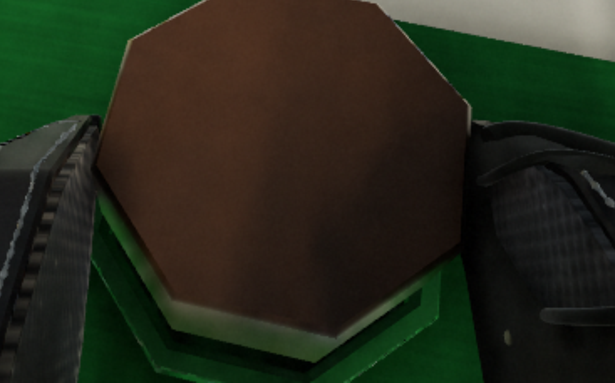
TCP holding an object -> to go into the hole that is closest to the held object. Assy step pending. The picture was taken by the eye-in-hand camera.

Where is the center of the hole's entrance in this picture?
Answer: (267, 204)
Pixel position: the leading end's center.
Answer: (271, 186)
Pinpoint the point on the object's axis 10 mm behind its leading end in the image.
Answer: (278, 159)
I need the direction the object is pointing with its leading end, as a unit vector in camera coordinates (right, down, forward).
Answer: [0.00, 0.50, 0.87]
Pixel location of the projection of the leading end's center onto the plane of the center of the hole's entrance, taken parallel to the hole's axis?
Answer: (262, 216)
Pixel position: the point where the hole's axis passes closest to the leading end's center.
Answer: (275, 173)
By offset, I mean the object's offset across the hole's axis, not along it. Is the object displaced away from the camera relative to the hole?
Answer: No
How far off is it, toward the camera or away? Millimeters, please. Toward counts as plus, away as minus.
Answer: +2 mm
